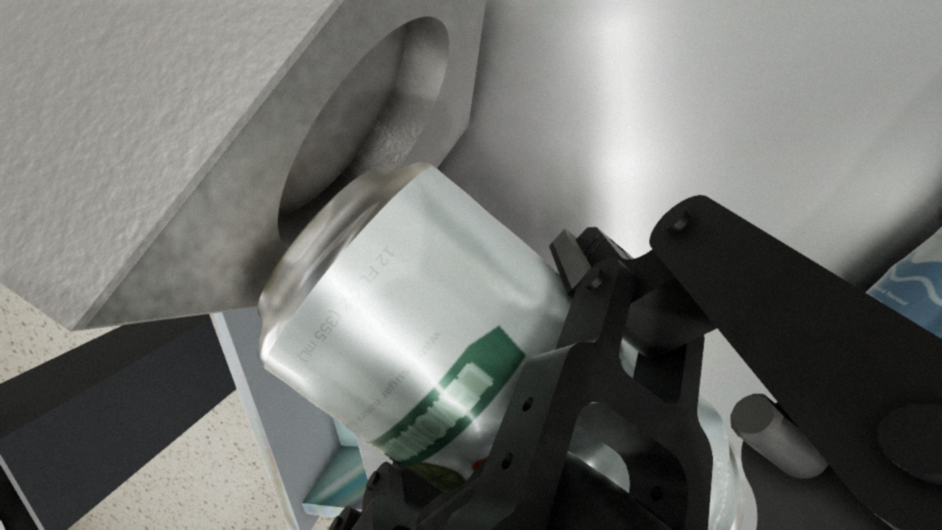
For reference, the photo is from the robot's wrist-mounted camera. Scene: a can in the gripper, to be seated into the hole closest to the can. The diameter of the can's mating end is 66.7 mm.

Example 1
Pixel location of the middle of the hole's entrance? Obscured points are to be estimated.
[373, 146]
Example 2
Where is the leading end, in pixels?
[325, 238]
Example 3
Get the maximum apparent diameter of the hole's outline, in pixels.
274
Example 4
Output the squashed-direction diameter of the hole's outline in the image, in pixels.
97
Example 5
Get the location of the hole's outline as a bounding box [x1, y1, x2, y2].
[277, 16, 448, 251]
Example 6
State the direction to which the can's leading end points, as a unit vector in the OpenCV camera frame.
[-0.77, -0.63, -0.09]
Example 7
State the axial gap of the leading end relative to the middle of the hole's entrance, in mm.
3
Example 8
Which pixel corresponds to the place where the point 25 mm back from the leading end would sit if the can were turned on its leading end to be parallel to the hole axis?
[401, 294]
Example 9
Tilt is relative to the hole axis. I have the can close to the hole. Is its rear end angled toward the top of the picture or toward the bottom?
Bottom
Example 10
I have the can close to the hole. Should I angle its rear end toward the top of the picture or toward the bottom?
Top
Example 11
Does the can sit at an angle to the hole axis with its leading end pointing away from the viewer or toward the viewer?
toward
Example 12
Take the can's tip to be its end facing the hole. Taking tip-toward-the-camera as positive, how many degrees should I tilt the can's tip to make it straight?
-4 degrees
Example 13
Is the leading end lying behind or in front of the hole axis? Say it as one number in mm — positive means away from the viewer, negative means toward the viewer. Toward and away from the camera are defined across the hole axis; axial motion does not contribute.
3
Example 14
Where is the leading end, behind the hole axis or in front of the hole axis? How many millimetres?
3 mm behind
